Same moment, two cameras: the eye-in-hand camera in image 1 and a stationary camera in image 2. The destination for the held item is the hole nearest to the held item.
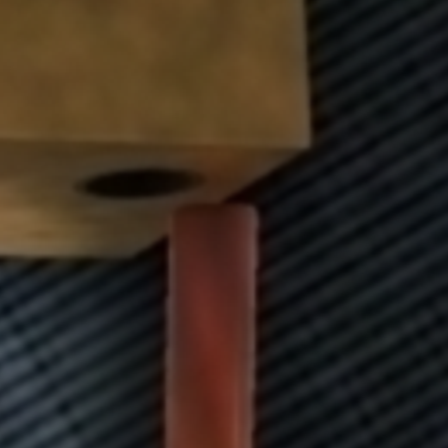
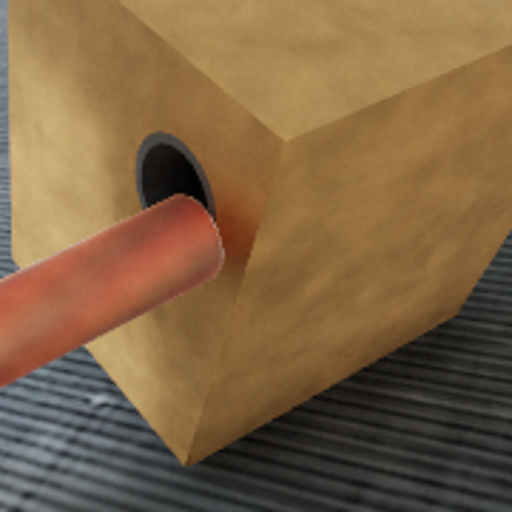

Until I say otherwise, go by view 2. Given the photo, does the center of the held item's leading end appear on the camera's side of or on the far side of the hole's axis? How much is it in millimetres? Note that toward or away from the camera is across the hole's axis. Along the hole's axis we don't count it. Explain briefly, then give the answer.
View 2: leading end at (197, 235), hole at (173, 197)
View 1: leading end at (213, 208), hole at (139, 184)
Let g be the gap along the axis, d the offset away from view 2's camera, and s the offset downward in view 2
s ≈ 4.1 mm
In view 2 it looks -0.8 mm out along the axis: 0.85 g + 0.53 d - 0.01 s = -0.8
In view 1 it looks 6.9 mm across the axis (right is positive): -0.85 d + 0.53 s = 6.9
Solving: g = 2.6 mm, d = -5.6 mm
=> Camera's side, 5.6 mm

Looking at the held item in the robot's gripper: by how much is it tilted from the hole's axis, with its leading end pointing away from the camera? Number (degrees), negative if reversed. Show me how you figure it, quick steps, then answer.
Leading end at (197, 235)
10 mm back along its center line: (104, 282)
If it were straight, that would be at (106, 276)
The difference has a component of 5.0 px away from the camera
At about 5.04 px/mm, that's 5.0 / 5.04 = 1.0 mm
Its back end leans asin(1.0 / 10) = 6° that way, so its leading end points towards the camera
=> -6

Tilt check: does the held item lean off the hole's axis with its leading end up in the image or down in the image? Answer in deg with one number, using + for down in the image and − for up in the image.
-2
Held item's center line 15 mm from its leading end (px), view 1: (210, 366)
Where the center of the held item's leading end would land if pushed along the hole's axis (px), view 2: (220, 224)
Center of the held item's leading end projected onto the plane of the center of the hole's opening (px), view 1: (211, 180)
